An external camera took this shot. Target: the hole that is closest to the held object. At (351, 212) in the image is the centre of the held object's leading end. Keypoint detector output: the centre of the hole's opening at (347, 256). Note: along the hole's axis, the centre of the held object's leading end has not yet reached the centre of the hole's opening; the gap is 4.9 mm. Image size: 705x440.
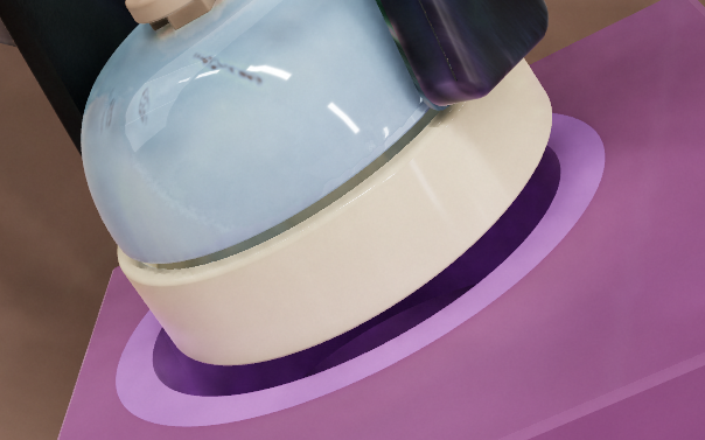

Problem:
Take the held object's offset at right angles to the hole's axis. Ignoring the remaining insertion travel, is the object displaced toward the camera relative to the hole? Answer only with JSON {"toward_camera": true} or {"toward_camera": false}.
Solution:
{"toward_camera": false}
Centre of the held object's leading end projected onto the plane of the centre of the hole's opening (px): (365, 239)
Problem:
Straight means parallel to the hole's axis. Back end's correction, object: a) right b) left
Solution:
a
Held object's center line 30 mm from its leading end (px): (242, 51)
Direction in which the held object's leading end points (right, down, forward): [0.54, 0.71, 0.45]
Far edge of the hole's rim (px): (315, 194)
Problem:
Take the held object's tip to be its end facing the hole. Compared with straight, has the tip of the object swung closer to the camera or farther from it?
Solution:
farther
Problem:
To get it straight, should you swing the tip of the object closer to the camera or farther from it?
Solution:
closer
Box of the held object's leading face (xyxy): [171, 74, 553, 366]
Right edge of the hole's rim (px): (549, 146)
